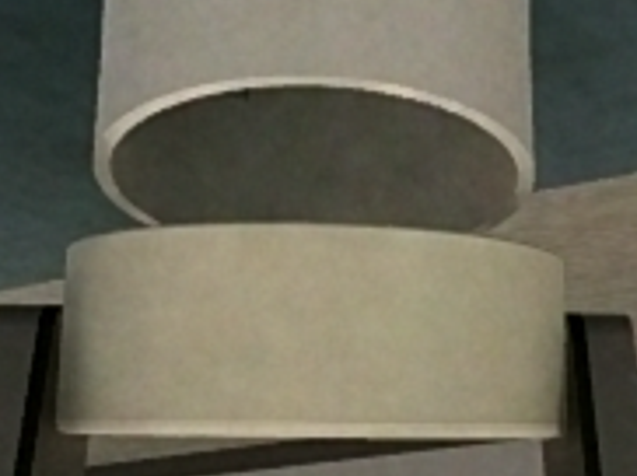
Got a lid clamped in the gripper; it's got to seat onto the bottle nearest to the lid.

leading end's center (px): (320, 259)
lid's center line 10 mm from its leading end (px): (318, 350)
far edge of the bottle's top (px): (316, 262)
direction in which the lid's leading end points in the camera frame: [0.01, -1.00, 0.06]
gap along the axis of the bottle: 9.1 mm
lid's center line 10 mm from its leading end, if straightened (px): (318, 347)
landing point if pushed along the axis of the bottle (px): (321, 183)
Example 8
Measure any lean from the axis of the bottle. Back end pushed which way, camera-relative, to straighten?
Toward the camera.
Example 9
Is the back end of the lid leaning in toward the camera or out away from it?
away
